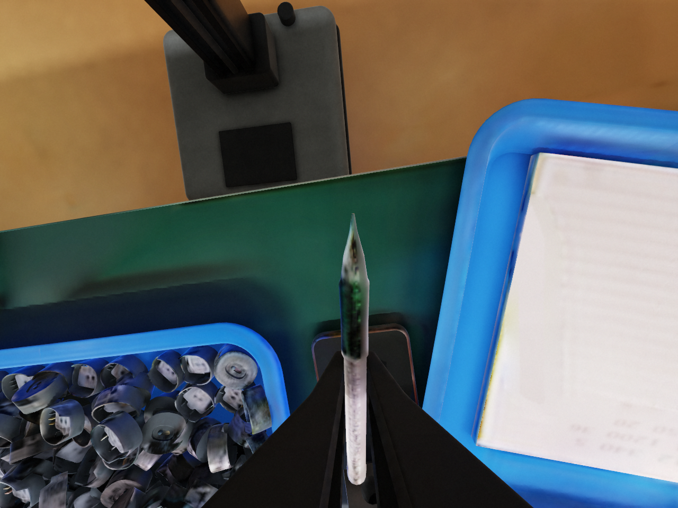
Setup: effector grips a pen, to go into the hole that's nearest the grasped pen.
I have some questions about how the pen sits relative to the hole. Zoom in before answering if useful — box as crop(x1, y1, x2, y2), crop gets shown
crop(320, 398, 430, 508)
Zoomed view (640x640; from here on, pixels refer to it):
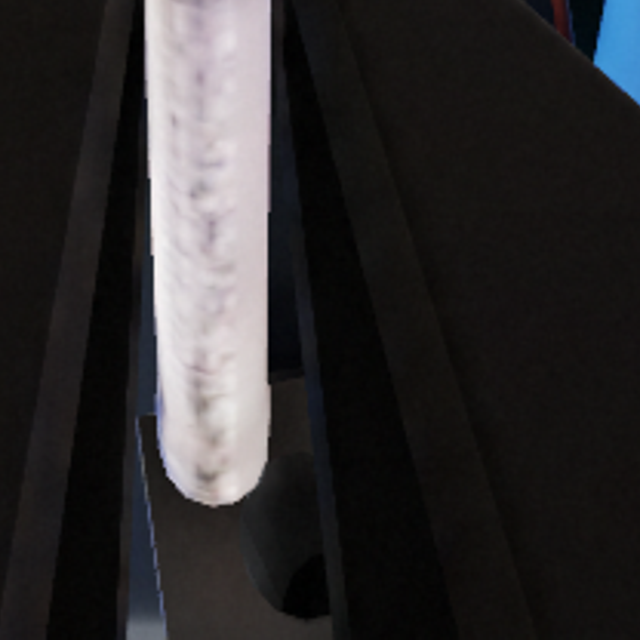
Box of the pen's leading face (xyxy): [160, 391, 266, 515]
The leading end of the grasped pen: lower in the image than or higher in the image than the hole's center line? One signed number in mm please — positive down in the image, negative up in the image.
-3.7
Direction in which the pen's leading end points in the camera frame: [0.03, 0.90, 0.44]
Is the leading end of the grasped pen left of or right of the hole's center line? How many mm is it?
Left, 6.3 mm
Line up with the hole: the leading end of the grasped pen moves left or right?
Right
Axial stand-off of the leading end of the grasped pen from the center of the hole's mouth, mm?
Hard to tell when looking along the axis: probably 5 to 24 mm. A side view would help.
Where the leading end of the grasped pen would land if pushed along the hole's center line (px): (227, 482)
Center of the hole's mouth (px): (303, 533)
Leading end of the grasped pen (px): (213, 451)
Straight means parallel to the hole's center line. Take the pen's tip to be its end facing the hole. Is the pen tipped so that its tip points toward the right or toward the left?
Its tip points toward the left.
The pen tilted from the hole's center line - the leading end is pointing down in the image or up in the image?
Down
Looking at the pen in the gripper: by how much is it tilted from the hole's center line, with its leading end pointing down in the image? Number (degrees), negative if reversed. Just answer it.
11.9
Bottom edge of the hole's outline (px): (310, 620)
